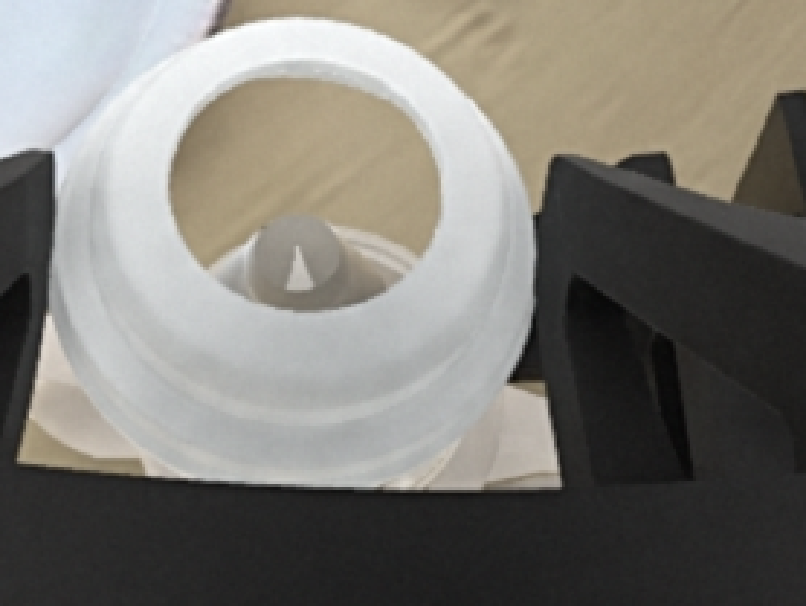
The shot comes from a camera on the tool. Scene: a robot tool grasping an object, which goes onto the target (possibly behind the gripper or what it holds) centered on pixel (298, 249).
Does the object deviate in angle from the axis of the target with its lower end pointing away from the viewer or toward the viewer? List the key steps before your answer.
If it were straight, the object would be seen about 24° from end-on
It's seen about 19° from end-on
Its back end leans 24 - 19 = 5° toward the viewer, so its lower end points away from the viewer
Answer: away
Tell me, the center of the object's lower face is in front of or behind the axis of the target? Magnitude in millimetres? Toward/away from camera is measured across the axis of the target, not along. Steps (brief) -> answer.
Lower end at (291, 265), target at (298, 249)
Gap along the axis ≈ 3.7 mm
Pushed straight on, it lands at (291, 278)
Its miss has a component of 29.7 px toward the viewer
Scale that way ≈ 8.19 px/mm
Offset = 29.7 / 8.19 = 3.6 mm
Answer: 3.6 mm in front
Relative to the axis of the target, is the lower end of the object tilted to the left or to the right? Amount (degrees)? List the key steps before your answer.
Lower end at (291, 265)
20 mm back along its center line: (305, 196)
If it were straight, that would be at (289, 181)
The difference has a component of 15.5 px to the right
At about 10.8 px/mm, that's 15.5 / 10.8 = 1.4 mm
Its back end leans asin(1.4 / 20) = 4° that way, so its lower end points to the left
Answer: 4 degrees left
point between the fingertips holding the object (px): (298, 211)
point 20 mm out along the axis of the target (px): (296, 165)
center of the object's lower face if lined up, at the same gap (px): (297, 235)
